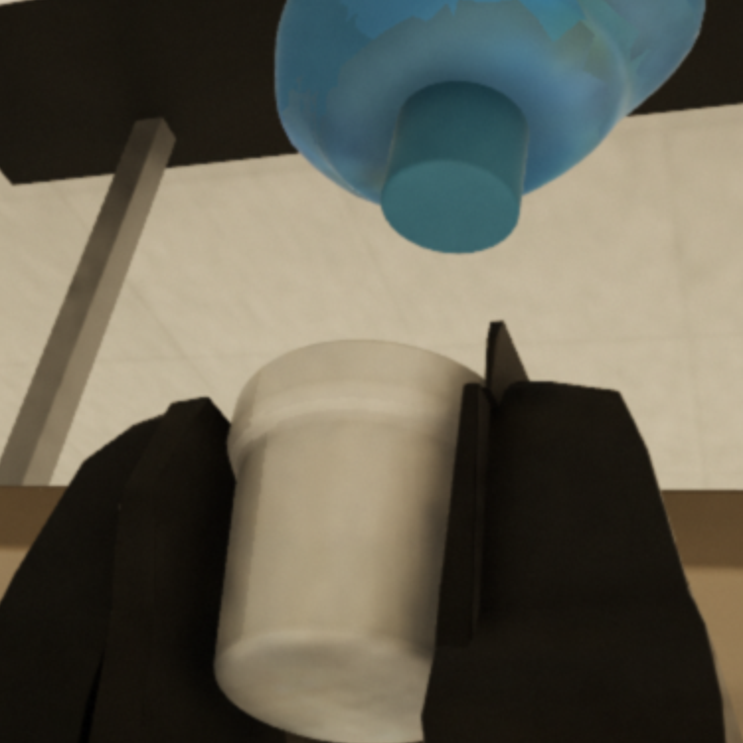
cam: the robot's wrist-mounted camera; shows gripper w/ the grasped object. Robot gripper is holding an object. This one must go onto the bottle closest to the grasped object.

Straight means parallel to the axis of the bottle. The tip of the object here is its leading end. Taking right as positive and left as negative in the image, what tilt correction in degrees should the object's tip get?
2°
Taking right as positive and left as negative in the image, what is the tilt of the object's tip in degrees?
-2°
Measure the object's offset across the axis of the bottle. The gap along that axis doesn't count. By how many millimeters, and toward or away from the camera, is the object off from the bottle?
7.4 mm toward the camera.
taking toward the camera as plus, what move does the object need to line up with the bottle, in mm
-7.4 mm
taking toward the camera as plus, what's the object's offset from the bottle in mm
+7.4 mm
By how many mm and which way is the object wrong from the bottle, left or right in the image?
3.2 mm left
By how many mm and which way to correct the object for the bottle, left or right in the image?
3.2 mm right
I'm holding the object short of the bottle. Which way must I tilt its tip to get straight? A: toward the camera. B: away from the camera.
A
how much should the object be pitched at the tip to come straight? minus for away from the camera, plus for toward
+8°
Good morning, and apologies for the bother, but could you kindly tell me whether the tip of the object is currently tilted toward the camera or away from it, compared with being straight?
Away
